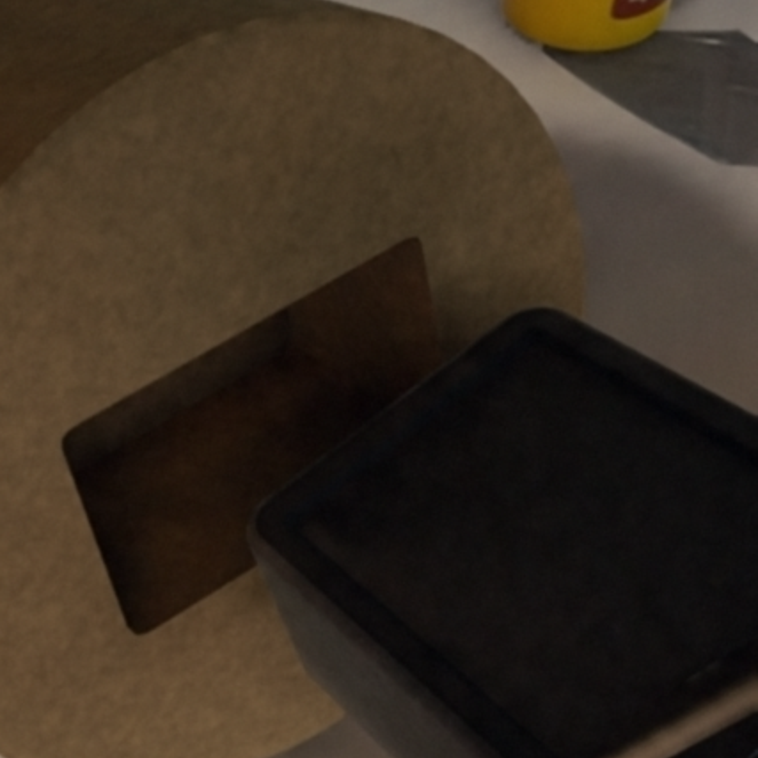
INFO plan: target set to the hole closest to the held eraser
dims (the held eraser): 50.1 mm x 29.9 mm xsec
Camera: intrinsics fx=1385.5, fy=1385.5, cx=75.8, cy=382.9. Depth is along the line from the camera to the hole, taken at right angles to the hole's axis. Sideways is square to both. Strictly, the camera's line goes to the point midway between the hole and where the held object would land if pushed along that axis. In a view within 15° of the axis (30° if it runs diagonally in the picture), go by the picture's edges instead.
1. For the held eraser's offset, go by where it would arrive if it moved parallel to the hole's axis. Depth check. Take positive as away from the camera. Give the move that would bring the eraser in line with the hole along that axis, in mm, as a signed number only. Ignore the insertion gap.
-13.4
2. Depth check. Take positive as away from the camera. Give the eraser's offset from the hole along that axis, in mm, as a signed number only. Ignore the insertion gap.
+13.4
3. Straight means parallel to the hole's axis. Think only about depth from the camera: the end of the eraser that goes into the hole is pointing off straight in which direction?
Toward the camera
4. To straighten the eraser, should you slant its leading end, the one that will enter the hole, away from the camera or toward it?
away
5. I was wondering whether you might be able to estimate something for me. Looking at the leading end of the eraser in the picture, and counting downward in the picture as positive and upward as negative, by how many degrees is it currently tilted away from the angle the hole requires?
-3°
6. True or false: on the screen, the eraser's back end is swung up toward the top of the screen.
False
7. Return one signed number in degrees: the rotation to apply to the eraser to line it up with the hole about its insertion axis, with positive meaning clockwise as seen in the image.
8
